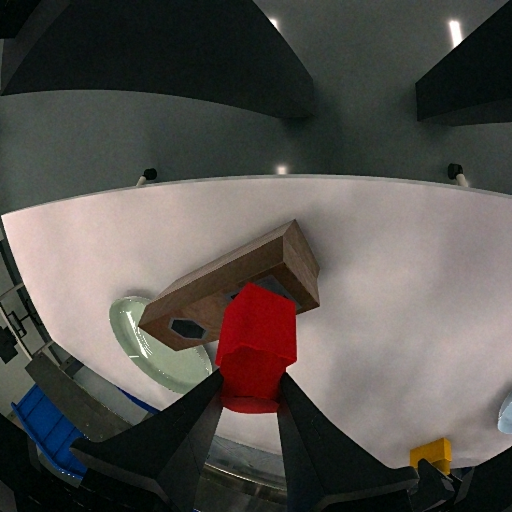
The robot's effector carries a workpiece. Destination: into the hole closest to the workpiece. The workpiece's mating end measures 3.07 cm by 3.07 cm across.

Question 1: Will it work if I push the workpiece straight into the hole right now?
No. Turn the workpiece 24 degrees clockwise, as seen from its tail end. Move the workpiece 2.4 mm to the right and 12.8 mm away from the viewer. Then slide it straight in.
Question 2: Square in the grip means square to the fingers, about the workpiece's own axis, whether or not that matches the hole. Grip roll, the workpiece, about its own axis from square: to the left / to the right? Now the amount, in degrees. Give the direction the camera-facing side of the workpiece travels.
right, 29 degrees
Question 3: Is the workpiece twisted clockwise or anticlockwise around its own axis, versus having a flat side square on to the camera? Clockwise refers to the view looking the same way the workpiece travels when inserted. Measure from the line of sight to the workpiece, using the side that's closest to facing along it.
clockwise
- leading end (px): [259, 306]
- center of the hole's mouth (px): [263, 302]
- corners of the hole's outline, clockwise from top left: [229, 296], [270, 279], [296, 307], [257, 320]
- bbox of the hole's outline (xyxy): [229, 279, 296, 320]
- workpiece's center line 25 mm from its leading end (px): [255, 344]
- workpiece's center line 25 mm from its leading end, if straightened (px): [255, 344]
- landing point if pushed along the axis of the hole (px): [260, 289]
